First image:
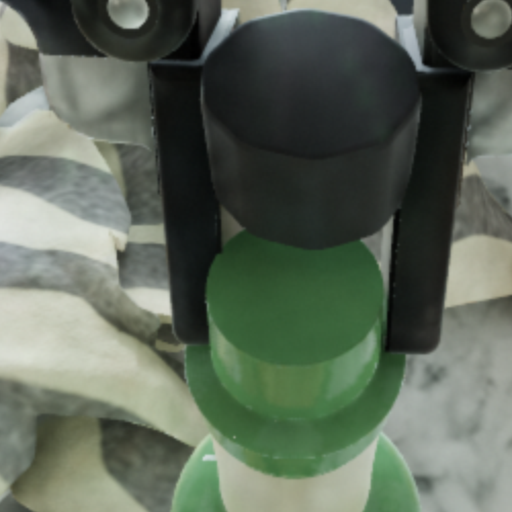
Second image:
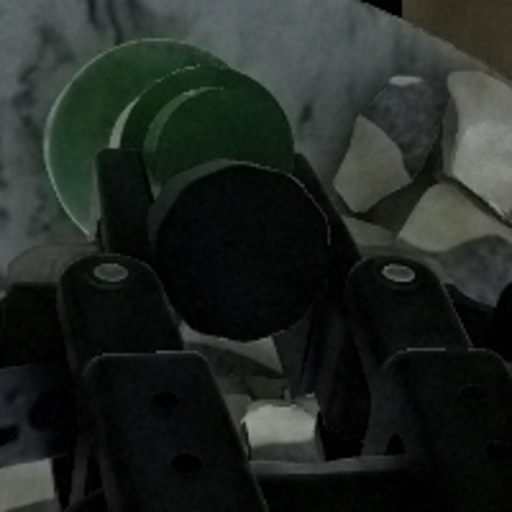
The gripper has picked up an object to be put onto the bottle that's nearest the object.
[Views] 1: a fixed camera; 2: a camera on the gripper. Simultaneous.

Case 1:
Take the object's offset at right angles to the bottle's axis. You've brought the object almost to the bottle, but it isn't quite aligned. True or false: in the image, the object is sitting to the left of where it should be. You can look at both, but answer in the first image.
False

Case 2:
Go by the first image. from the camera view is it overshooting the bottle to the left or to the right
to the right

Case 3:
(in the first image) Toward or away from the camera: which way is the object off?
Away from the camera

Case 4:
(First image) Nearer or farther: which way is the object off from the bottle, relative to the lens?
Farther

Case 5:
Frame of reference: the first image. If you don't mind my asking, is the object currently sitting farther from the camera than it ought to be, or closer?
farther
